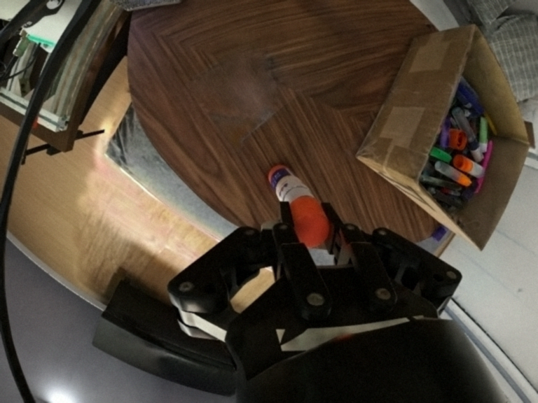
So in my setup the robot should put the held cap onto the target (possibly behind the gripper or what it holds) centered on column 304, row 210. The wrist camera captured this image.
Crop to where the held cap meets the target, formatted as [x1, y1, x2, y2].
[240, 170, 340, 270]
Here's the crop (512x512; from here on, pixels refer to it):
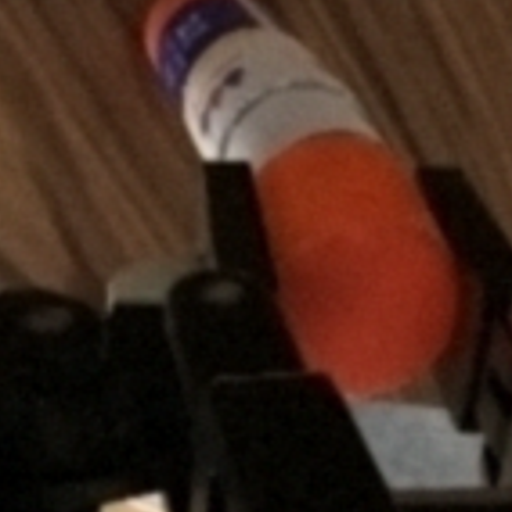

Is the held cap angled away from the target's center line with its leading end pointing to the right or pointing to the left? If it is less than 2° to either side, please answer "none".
Right

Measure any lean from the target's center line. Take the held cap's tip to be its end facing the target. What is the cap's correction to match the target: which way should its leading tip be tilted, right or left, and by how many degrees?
Left, 6 degrees

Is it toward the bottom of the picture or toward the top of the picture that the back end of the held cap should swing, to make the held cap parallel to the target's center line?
Up

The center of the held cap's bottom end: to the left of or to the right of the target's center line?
Left

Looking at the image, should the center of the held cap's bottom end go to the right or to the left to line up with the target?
Right

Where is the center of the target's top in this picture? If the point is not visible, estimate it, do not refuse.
(332, 206)

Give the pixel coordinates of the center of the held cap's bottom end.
(328, 220)

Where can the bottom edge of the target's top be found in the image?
(327, 278)

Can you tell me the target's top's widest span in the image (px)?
163

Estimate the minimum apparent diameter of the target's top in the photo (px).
141

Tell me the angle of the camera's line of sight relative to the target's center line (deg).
29

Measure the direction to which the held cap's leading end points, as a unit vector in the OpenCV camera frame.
[-0.04, -0.42, 0.91]

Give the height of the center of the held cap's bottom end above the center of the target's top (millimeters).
3.8

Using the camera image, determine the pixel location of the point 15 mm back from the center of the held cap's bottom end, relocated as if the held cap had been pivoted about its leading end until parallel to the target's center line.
(360, 266)

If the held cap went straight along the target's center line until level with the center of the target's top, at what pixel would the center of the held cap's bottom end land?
(321, 210)
